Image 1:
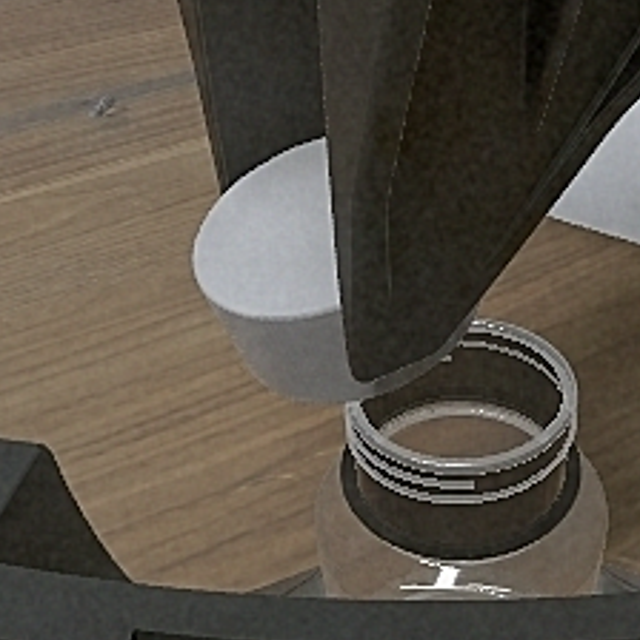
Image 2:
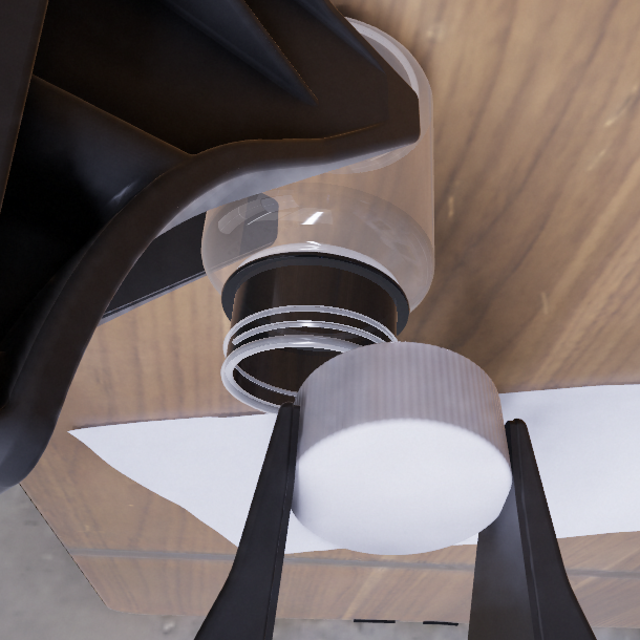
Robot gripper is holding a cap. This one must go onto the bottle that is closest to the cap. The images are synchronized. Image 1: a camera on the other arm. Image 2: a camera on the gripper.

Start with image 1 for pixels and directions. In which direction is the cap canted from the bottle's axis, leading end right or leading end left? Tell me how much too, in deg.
14° right
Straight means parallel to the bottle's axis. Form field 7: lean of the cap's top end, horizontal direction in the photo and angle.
Left, 14°
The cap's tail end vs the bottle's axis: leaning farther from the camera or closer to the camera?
closer
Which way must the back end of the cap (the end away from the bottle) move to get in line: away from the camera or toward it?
Away from the camera
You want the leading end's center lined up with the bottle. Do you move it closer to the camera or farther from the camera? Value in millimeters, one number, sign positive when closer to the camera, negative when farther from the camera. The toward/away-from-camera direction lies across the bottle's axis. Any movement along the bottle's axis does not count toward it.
9
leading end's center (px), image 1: (359, 310)
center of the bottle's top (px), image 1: (460, 383)
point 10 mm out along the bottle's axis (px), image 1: (460, 328)
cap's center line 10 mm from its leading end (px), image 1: (336, 261)
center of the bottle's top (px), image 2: (310, 387)
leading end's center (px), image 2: (394, 411)
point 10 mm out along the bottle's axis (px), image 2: (306, 436)
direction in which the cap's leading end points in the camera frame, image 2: [-0.08, -0.71, 0.70]
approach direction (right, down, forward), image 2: [-0.02, -0.88, 0.47]
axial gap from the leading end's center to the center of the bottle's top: 7 mm
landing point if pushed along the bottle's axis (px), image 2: (394, 376)
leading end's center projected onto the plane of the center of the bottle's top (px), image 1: (362, 348)
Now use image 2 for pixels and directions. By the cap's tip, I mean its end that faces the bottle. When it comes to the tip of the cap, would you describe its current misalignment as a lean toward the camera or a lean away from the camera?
Away
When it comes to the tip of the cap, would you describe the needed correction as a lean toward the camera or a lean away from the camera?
Toward
